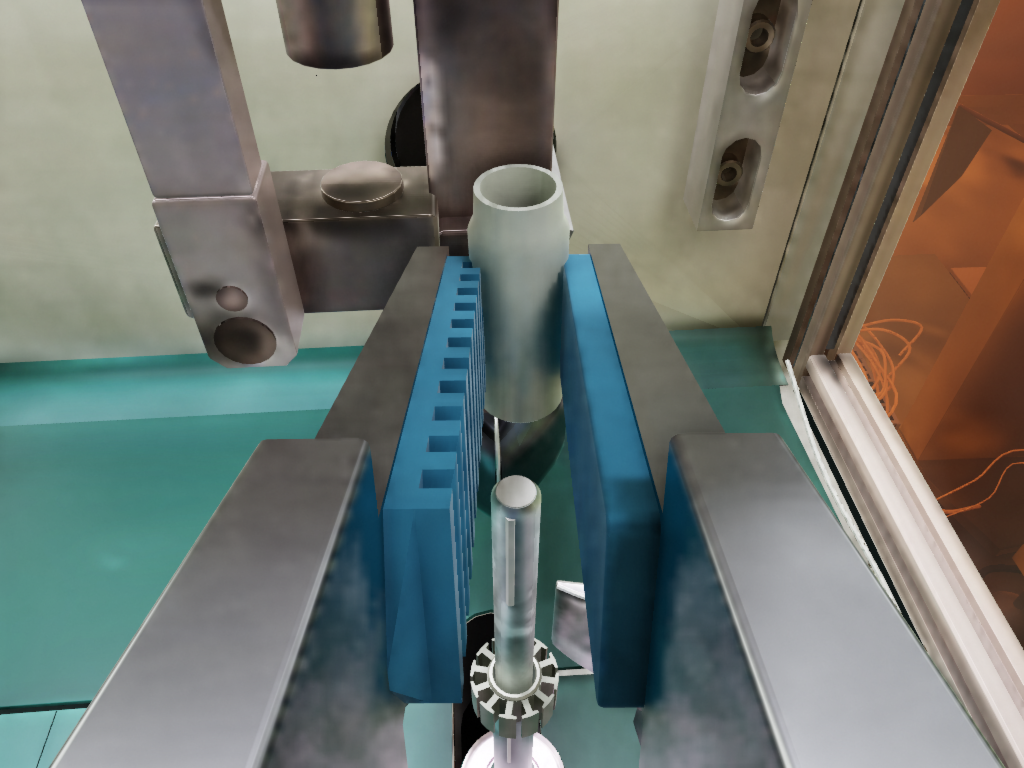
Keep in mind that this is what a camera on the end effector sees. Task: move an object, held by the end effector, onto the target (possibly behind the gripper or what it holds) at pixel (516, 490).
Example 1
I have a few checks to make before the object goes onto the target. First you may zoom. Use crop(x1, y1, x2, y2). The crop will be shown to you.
crop(180, 120, 660, 600)
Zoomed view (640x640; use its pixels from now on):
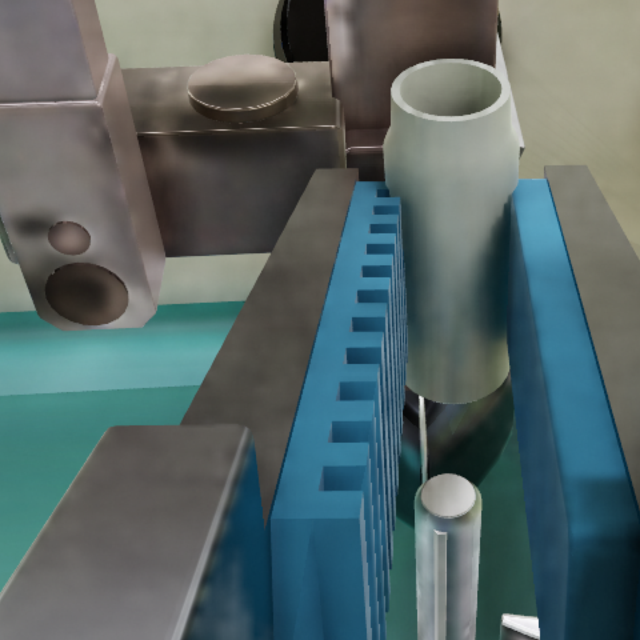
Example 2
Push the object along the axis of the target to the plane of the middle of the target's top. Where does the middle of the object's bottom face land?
(452, 478)
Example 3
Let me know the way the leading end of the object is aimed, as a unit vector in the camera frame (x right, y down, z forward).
[0.02, 0.71, 0.71]
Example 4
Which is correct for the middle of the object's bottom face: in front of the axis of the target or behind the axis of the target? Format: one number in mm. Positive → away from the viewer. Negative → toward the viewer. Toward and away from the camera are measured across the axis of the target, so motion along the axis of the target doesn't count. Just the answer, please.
2.2
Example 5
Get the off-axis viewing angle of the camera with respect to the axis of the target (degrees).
37
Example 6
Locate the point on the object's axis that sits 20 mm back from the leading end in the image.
(451, 199)
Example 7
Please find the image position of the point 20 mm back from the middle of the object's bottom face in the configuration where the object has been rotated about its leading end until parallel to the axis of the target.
(456, 198)
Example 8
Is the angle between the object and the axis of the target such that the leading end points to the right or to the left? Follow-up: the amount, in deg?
1 deg right
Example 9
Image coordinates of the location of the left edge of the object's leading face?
(397, 365)
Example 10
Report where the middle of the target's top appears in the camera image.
(448, 494)
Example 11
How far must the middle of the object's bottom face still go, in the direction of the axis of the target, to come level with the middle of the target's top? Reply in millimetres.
17.7 mm
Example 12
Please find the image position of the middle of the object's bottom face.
(453, 365)
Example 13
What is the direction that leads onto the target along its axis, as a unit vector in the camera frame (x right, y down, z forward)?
[0.00, 0.71, 0.70]
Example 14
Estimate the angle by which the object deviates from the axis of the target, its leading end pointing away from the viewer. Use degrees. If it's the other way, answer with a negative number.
0
